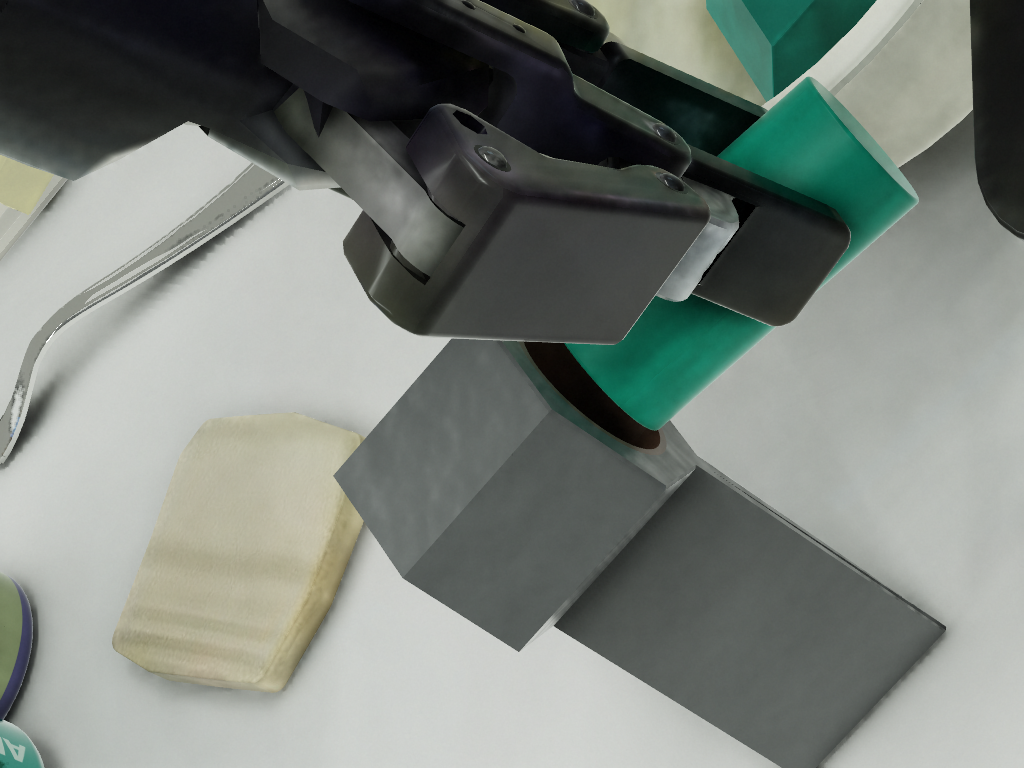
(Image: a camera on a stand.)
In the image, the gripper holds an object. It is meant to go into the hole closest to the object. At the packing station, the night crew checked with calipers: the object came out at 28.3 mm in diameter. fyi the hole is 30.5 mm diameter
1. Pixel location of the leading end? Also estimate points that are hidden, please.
(602, 369)
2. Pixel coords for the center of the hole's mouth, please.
(591, 386)
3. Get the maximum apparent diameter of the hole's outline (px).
178
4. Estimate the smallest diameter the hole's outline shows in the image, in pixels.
51
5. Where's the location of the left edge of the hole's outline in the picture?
(524, 327)
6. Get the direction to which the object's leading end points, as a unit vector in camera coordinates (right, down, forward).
[-0.74, 0.65, 0.19]
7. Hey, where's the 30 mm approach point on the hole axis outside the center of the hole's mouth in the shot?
(704, 258)
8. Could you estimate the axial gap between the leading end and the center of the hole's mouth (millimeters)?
4
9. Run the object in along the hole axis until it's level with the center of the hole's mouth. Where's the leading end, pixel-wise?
(588, 384)
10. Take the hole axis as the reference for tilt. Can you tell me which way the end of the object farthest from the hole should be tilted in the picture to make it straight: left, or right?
Left
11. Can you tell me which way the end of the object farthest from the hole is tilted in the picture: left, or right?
Right
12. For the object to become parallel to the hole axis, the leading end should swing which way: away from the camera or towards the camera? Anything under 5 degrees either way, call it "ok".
away
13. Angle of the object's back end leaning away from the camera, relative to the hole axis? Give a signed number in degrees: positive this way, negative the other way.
6
